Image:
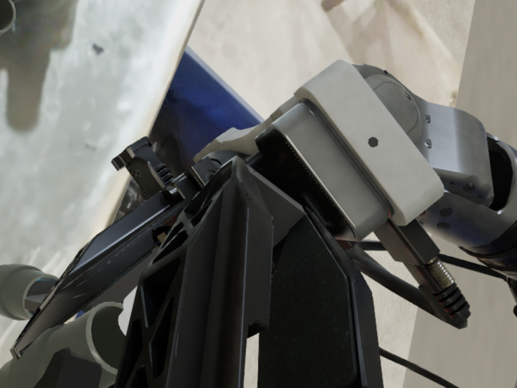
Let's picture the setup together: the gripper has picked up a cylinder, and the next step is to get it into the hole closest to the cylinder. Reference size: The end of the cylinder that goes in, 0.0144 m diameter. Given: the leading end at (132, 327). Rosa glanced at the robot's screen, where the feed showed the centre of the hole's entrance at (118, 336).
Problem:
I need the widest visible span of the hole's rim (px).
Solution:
67
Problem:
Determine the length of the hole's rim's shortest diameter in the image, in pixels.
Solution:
50
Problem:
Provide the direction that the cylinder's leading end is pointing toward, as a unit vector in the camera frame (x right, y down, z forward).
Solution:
[-0.67, 0.70, 0.25]
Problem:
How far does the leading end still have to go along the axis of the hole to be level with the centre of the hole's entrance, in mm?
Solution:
4.4 mm
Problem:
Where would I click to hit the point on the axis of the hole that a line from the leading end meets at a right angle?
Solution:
(128, 330)
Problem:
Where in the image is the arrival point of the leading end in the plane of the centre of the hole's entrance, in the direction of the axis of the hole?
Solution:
(122, 333)
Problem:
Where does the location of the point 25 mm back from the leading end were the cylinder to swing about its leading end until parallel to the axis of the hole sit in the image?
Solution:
(191, 290)
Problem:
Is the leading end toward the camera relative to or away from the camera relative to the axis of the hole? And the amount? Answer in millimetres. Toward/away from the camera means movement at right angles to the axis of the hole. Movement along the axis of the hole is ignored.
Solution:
1.7 mm away
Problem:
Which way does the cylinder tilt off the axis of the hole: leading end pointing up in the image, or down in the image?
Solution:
Down
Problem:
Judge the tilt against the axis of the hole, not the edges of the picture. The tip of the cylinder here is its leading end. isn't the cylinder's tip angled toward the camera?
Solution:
yes
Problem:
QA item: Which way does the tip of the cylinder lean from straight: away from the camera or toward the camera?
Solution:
The tip leans 12° toward the camera.
